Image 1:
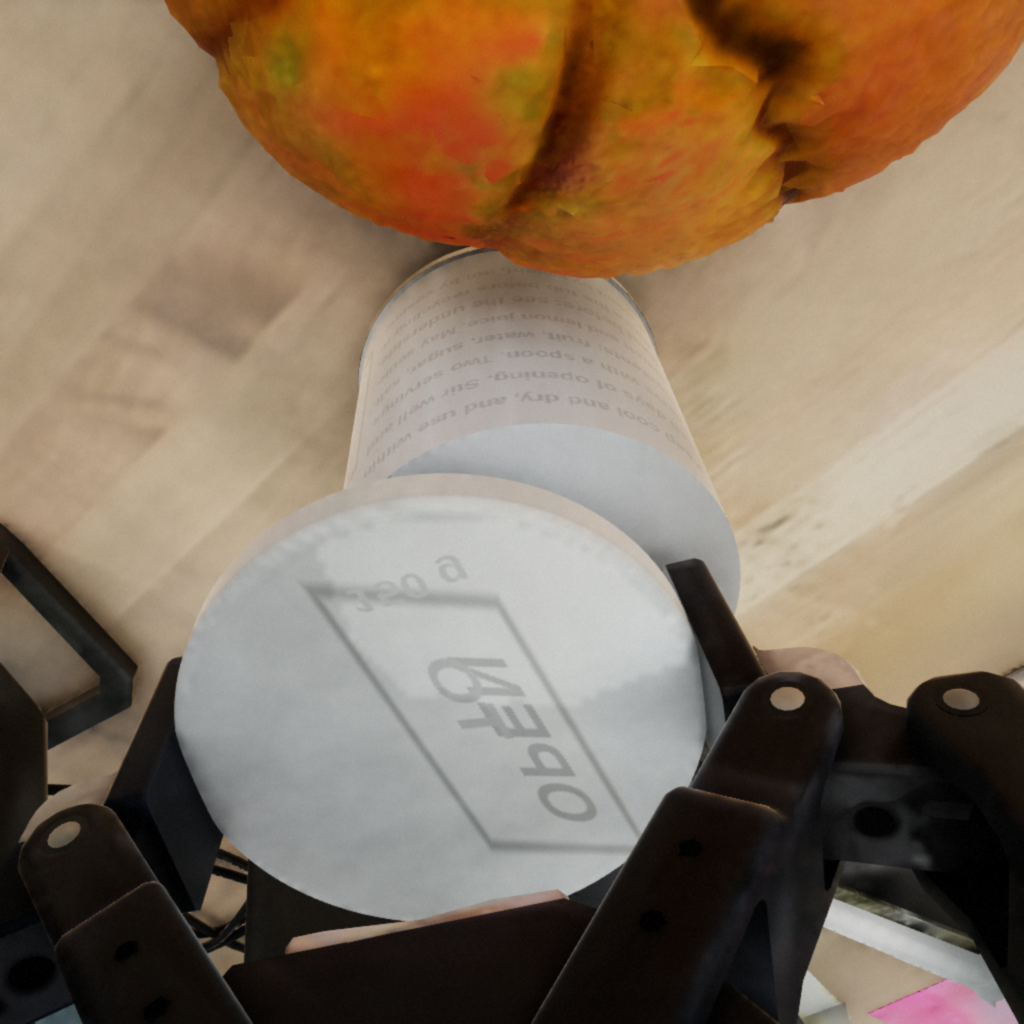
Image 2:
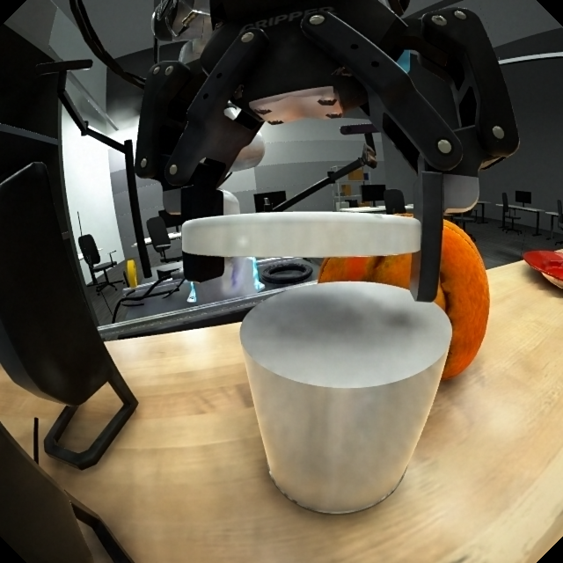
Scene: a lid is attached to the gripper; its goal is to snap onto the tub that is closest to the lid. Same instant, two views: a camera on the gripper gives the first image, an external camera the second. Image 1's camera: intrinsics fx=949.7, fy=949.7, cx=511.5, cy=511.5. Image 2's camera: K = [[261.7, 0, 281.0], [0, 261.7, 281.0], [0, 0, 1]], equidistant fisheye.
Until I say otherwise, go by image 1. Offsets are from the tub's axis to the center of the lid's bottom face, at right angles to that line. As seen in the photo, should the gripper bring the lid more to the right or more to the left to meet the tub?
It should bring it more to the right.

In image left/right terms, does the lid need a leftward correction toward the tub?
No

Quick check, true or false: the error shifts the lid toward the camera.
True

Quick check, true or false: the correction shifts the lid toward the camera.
False

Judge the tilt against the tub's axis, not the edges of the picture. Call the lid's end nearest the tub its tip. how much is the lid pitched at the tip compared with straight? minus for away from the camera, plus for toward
-8°
